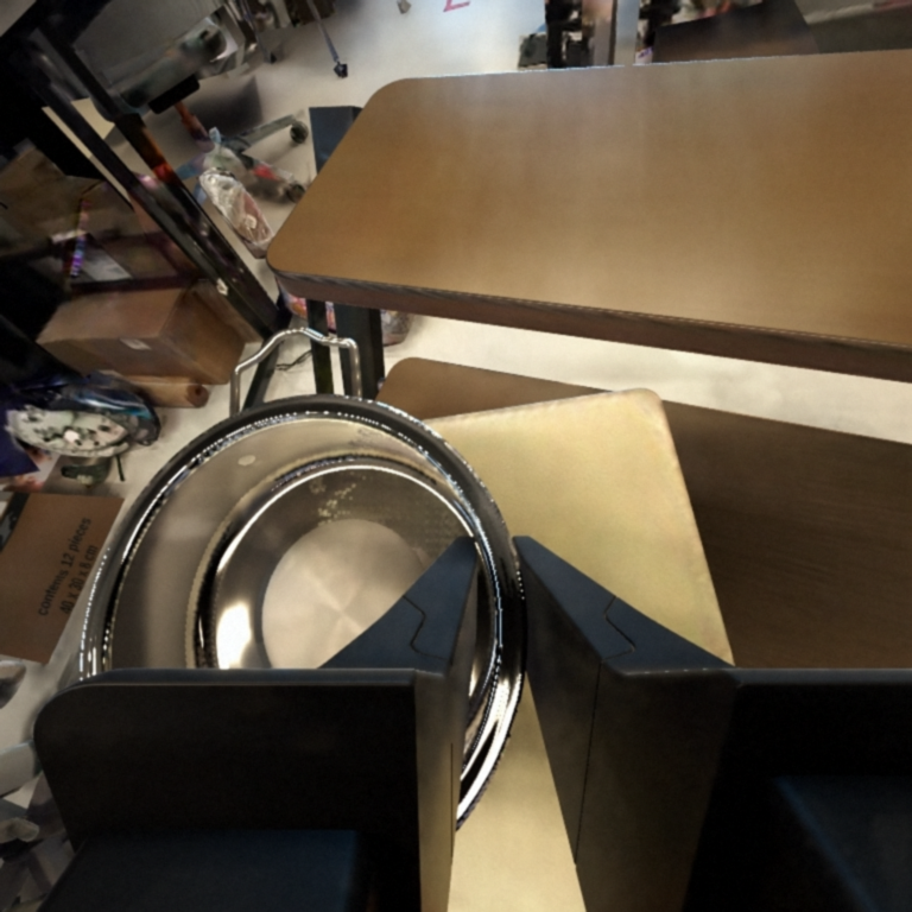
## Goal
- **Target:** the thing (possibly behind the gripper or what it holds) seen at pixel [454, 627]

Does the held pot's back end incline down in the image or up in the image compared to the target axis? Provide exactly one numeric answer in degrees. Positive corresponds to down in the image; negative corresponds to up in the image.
9

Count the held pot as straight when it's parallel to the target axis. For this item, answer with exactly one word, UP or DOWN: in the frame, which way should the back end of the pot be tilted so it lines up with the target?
UP

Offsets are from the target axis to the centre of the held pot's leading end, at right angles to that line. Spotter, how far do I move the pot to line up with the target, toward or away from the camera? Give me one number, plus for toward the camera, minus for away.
+24.0 mm

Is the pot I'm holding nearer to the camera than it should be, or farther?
It's farther than it should be.

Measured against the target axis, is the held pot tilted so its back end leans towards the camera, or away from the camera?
towards
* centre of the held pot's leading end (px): (345, 610)
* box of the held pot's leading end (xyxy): [206, 457, 504, 794]
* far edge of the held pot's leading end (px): (217, 567)
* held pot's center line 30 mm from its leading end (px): (282, 618)
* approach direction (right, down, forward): [0.22, 0.42, 0.88]
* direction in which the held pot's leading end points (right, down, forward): [0.21, 0.26, 0.94]

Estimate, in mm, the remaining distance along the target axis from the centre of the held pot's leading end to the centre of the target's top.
Hard to tell when looking along the axis: probably 15 to 31 mm. A side view would settle it.
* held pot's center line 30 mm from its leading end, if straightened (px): (283, 592)
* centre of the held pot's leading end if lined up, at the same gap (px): (433, 618)
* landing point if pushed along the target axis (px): (379, 620)
